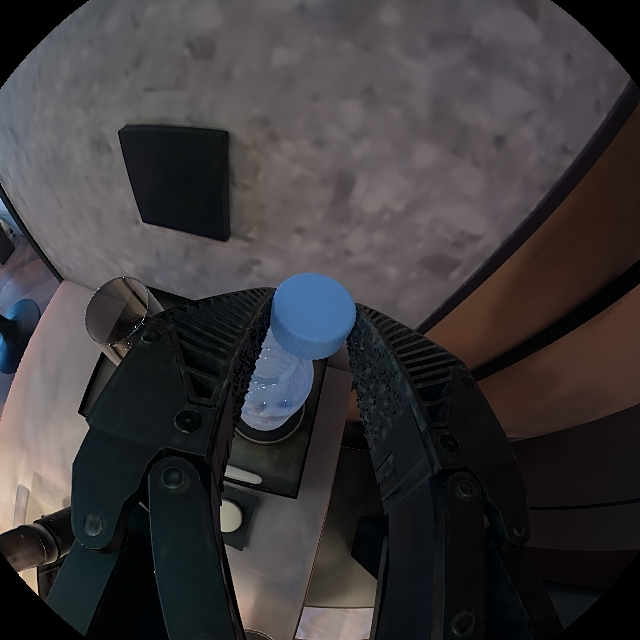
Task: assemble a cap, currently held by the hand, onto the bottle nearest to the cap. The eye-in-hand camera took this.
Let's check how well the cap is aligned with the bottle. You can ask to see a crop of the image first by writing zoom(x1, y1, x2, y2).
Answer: zoom(170, 220, 360, 410)
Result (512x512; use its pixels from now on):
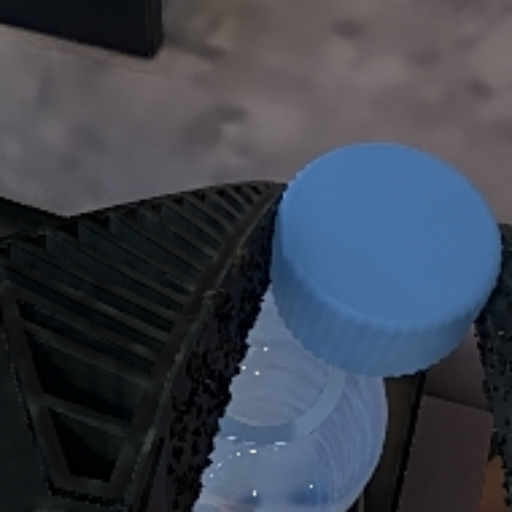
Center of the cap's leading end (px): [374, 281]
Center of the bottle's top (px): [265, 343]
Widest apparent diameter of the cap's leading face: 209 px
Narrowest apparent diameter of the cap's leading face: 176 px
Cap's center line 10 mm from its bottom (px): [388, 242]
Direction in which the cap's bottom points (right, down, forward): [-0.21, 0.53, 0.82]
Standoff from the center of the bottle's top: 30.1 mm
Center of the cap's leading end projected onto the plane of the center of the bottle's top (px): [347, 355]
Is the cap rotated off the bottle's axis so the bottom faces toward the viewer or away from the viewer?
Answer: Toward
